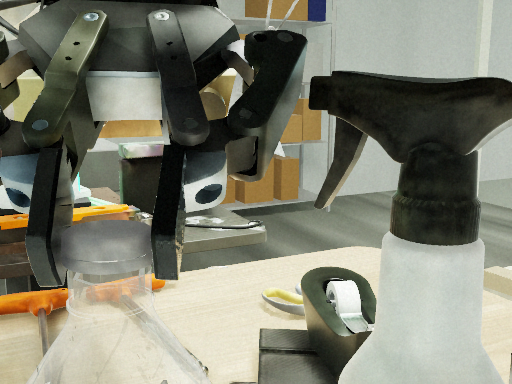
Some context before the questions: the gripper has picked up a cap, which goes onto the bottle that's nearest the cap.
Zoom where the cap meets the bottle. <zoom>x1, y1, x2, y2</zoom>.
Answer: <zoom>40, 190, 200, 350</zoom>
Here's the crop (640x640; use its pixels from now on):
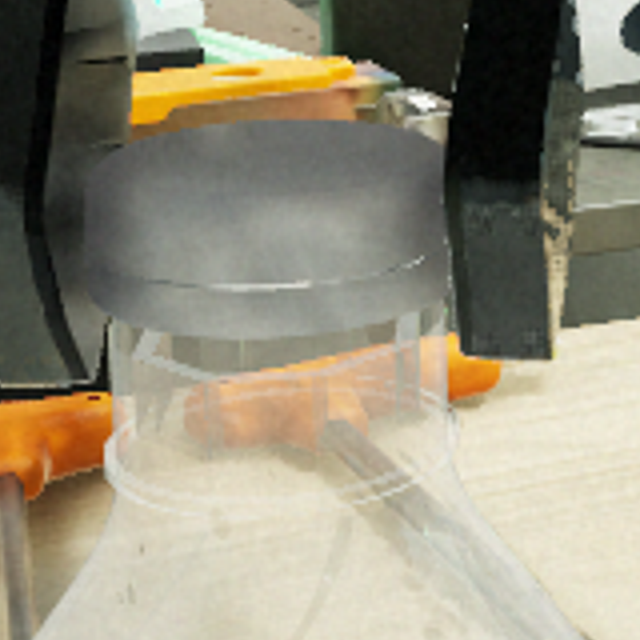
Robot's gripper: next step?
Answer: It's lined up and straight, so slide it straight on.
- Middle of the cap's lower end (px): [279, 282]
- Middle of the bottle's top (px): [279, 332]
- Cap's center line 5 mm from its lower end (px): [277, 215]
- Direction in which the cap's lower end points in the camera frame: [-0.01, 0.98, 0.18]
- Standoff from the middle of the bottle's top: 4.3 mm
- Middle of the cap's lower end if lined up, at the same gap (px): [277, 276]
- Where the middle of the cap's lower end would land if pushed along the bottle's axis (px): [282, 338]
